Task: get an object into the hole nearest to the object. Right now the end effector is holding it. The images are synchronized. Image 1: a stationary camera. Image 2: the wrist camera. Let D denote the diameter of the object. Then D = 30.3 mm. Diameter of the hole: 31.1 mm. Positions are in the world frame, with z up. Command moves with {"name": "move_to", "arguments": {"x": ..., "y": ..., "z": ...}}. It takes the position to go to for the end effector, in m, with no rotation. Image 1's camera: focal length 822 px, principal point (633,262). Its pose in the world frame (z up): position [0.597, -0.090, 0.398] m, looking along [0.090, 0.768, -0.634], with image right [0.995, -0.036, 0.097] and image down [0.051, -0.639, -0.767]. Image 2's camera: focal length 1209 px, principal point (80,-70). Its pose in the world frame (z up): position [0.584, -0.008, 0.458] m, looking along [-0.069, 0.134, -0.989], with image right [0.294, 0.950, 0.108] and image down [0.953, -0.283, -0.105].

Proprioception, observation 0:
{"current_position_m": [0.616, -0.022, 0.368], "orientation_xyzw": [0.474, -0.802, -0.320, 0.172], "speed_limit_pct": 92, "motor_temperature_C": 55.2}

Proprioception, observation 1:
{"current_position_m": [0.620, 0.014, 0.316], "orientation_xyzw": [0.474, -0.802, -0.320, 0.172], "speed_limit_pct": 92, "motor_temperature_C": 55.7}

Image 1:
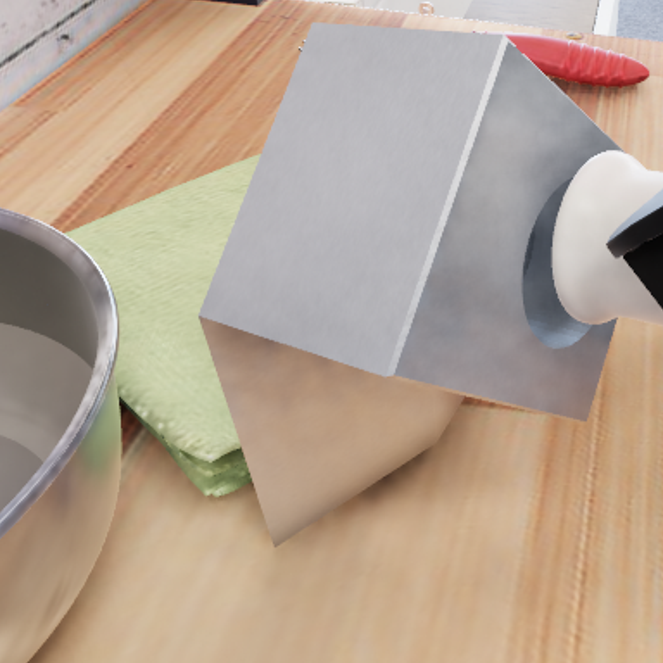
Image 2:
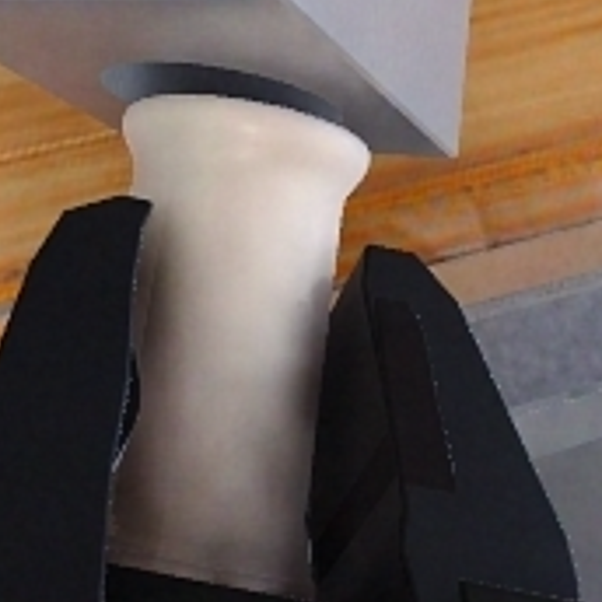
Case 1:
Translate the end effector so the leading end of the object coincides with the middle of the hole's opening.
{"name": "move_to", "arguments": {"x": 0.616, "y": 0.013, "z": 0.311}}
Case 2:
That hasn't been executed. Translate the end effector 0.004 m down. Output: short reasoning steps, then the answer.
Now at [0.620, 0.014, 0.316]
Move by [0.000, 0.000, -0.004]
x: 0.620 + 0.000 = 0.620
y: 0.014 + 0.000 = 0.014
z: 0.316 - 0.004 = 0.312
=> {"name": "move_to", "arguments": {"x": 0.620, "y": 0.014, "z": 0.312}}
